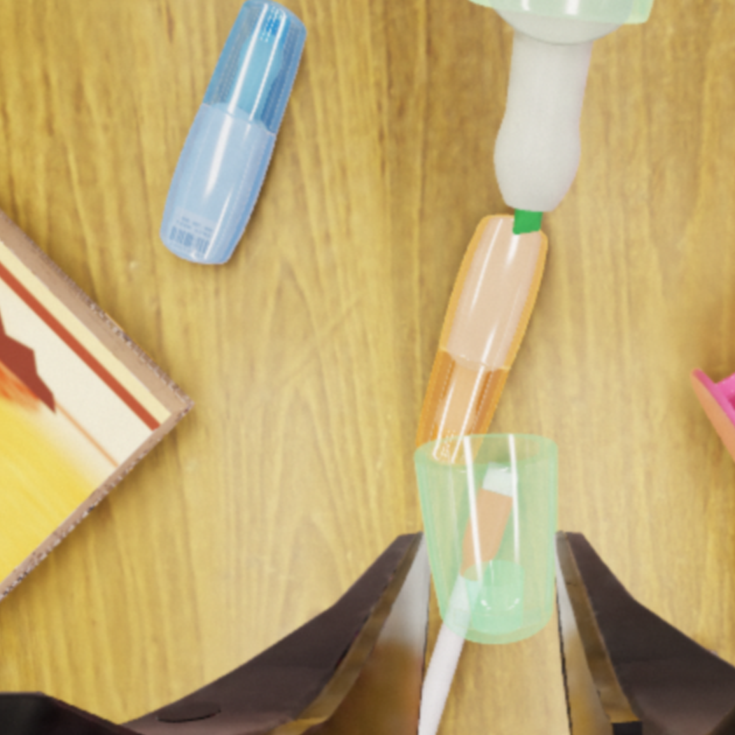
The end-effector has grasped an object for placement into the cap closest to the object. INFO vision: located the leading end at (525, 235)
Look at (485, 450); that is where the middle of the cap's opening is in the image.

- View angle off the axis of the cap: 66°
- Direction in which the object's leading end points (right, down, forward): [-0.11, 0.83, 0.55]
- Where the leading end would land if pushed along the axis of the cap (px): (533, 441)
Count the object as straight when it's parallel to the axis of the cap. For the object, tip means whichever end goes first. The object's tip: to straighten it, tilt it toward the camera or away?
Toward, by 13°.
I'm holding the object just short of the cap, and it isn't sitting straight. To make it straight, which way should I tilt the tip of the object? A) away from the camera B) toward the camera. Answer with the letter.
B
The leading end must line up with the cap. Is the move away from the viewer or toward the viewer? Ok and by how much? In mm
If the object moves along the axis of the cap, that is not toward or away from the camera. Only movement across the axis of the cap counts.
Toward, 2.5 mm
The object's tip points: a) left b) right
a
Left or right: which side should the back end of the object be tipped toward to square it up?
Left
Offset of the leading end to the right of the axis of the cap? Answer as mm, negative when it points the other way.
8.5
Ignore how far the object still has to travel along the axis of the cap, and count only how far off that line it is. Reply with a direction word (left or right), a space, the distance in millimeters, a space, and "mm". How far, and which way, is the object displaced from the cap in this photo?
right 8.5 mm
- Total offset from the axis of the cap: 8.9 mm
